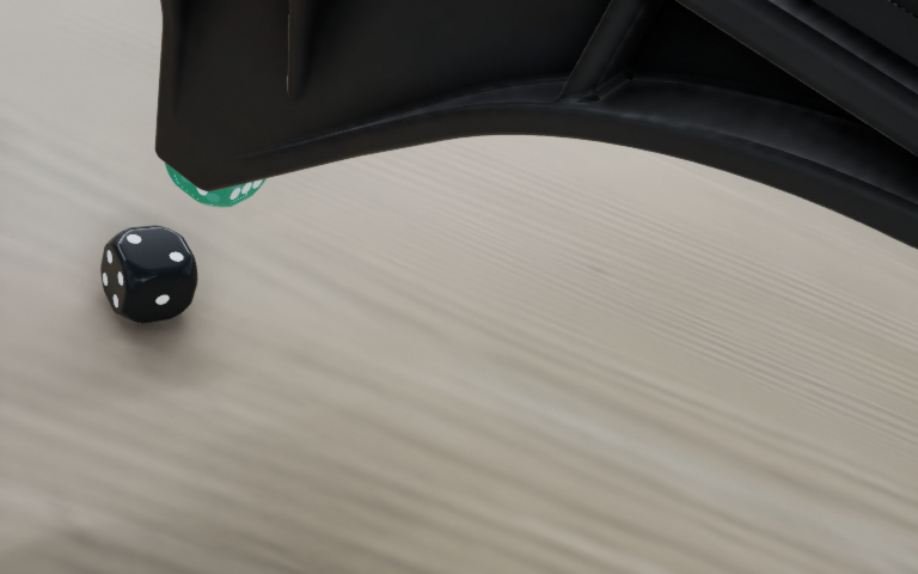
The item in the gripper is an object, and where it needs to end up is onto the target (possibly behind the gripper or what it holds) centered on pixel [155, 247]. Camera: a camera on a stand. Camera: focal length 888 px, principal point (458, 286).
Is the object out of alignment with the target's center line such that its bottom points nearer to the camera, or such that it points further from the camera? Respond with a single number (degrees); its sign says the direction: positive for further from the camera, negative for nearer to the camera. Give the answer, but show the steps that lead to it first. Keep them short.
If it were straight, the object would be seen about 54° from end-on
It's seen about 52° from end-on
Its rear end leans 54 - 52 = 2° nearer to the camera, so its bottom points further from the camera
Answer: 2
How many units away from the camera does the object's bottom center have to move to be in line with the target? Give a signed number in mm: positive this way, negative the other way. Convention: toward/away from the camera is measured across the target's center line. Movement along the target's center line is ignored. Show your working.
Bottom at (212, 183), target at (155, 247)
Gap along the axis ≈ 17.2 mm
Pushed straight on, it lands at (193, 252)
Its miss has a component of 4.0 px further from the camera
Scale that way ≈ 3.45 px/mm
Offset = 4.0 / 3.45 = 1.2 mm
Answer: -1.2
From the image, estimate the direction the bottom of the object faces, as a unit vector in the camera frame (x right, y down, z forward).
[-0.38, 0.69, 0.61]
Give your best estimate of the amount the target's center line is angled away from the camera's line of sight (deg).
49
